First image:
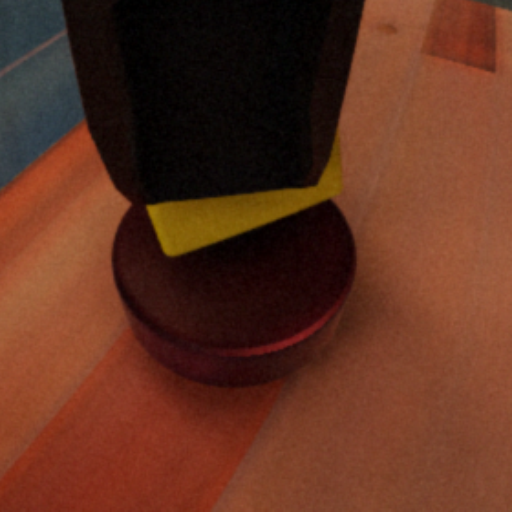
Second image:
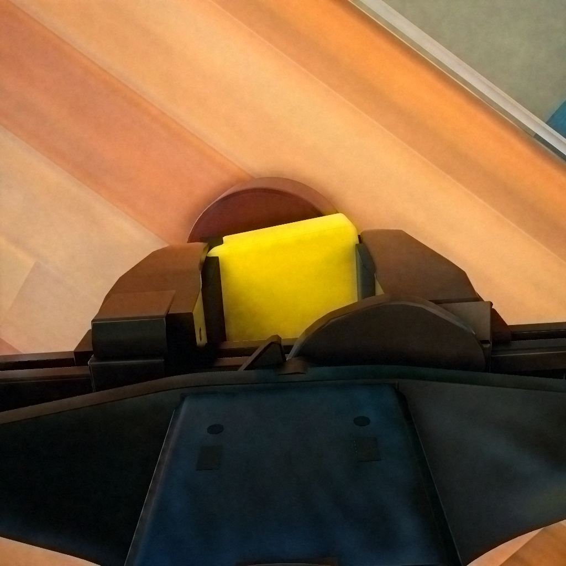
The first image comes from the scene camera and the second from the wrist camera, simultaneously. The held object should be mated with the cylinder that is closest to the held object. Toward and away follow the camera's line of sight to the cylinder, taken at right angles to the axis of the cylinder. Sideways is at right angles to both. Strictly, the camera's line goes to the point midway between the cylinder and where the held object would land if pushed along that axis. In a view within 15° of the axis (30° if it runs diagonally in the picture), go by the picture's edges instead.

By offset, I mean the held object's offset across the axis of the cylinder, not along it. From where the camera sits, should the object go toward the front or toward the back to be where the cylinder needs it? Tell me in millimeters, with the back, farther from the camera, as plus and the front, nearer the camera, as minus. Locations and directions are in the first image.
-9 mm
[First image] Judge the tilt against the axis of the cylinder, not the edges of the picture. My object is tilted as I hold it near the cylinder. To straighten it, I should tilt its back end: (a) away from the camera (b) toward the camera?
b
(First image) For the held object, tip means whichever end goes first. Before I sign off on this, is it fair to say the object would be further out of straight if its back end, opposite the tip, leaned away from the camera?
Yes
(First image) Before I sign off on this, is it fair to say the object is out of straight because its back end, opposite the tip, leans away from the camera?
Yes
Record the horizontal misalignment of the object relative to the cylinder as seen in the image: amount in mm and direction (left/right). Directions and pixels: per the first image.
1 mm left
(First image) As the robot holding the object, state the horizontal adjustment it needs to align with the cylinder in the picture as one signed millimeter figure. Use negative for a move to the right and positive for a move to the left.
-1 mm
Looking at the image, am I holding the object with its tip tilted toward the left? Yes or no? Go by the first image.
No
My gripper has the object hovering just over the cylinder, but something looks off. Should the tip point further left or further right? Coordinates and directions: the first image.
Further left.
